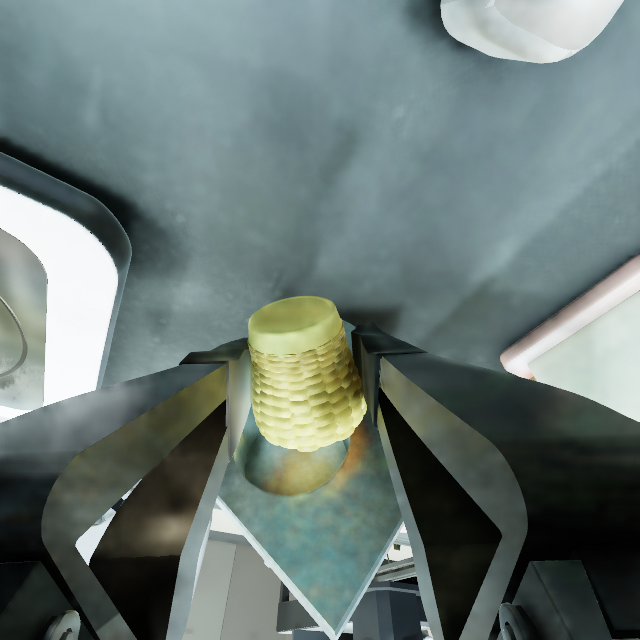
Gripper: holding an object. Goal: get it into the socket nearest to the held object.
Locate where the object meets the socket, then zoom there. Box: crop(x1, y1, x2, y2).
crop(140, 240, 460, 560)
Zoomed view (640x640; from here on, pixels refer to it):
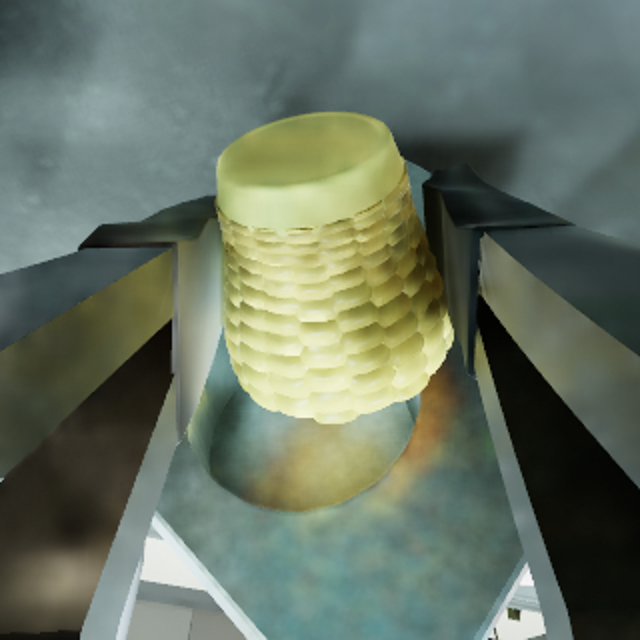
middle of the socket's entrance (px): [303, 385]
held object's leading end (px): [343, 337]
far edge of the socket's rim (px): [294, 290]
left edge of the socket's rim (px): [184, 404]
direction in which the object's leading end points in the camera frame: [0.15, 0.89, 0.44]
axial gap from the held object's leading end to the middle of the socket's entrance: 6.1 mm
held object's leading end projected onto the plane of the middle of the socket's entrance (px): [345, 356]

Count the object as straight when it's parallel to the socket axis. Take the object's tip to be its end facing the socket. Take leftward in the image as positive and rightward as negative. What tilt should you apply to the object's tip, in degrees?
4.5°

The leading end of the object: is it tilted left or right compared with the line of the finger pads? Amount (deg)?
right, 6.9°

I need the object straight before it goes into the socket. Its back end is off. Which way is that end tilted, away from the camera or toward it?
Away from the camera.

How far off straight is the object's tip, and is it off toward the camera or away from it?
16.6°, toward the camera

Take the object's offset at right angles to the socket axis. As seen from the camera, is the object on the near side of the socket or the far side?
far

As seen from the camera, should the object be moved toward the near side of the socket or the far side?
near
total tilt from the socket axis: 17.2°
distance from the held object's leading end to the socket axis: 9.1 mm
